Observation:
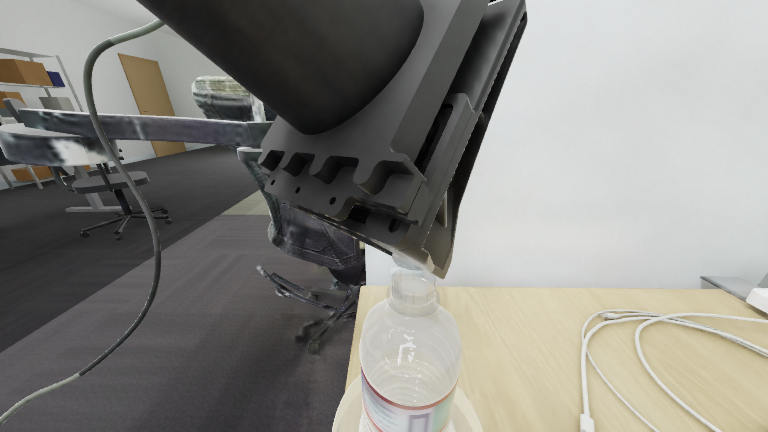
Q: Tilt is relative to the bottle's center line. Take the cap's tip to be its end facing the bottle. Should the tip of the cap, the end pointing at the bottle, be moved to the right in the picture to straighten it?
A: No

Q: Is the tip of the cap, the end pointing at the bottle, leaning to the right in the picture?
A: Yes

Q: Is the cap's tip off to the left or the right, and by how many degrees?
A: The right, 3°

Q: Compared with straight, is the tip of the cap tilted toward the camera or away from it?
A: The tip is tilted 3° toward the camera.

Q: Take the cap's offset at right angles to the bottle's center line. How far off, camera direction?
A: 12.2 mm too far from the camera.

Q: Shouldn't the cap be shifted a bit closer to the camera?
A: Yes

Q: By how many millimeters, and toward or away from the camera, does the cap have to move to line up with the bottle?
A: 12.2 mm toward the camera.
